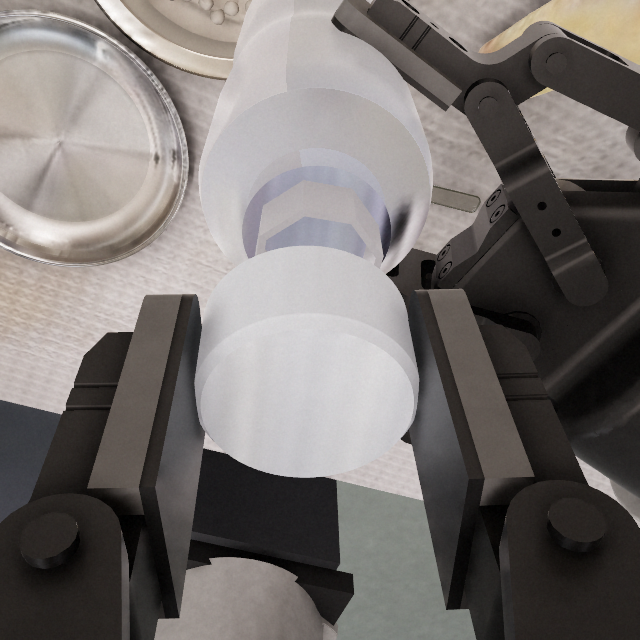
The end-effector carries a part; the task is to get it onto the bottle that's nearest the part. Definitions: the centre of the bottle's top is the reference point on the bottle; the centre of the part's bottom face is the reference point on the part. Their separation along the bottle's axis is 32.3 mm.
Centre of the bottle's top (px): [317, 269]
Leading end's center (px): [305, 330]
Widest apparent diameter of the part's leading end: 205 px
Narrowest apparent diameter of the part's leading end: 156 px
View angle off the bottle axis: 31.4°
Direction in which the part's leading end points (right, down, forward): [-0.03, -0.64, 0.77]
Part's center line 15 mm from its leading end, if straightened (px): [305, 395]
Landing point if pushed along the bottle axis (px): [305, 229]
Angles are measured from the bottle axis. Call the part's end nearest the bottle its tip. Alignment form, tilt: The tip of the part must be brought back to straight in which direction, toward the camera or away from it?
The tip must be brought back 4.2° away from the camera.
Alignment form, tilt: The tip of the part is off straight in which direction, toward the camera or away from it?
The tip is off straight by 4.2° toward the camera.
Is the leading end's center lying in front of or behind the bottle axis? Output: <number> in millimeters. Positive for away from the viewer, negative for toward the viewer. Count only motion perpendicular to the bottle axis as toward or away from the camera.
-8.8
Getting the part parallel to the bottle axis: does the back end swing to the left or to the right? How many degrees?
Left, 0.8°
